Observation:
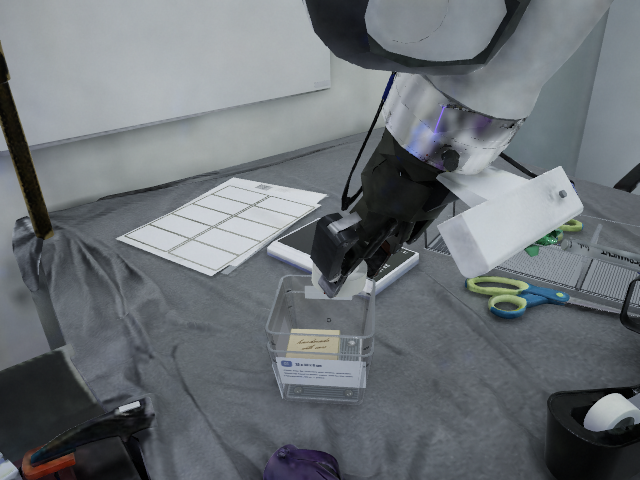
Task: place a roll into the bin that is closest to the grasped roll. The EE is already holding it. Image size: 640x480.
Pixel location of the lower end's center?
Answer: [338, 280]
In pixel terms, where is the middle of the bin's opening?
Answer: [323, 303]
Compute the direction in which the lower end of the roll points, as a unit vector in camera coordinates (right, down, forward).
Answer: [-0.06, 0.85, 0.52]
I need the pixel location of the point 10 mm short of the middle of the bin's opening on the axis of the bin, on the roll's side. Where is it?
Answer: [323, 294]
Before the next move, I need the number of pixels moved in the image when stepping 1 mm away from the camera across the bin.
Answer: 0.6
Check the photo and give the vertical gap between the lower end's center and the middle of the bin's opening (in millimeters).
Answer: 16 mm
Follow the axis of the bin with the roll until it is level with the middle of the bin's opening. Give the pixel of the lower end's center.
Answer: [338, 294]
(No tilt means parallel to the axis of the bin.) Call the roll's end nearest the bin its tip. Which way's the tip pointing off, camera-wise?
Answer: Away from the camera.
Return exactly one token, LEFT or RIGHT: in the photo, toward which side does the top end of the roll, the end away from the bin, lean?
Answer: RIGHT
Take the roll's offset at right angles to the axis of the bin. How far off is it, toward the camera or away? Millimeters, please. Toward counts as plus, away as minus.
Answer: -15 mm
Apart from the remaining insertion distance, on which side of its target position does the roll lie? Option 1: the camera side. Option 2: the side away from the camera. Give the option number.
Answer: 2
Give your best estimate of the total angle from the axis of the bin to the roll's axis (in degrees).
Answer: 6 degrees
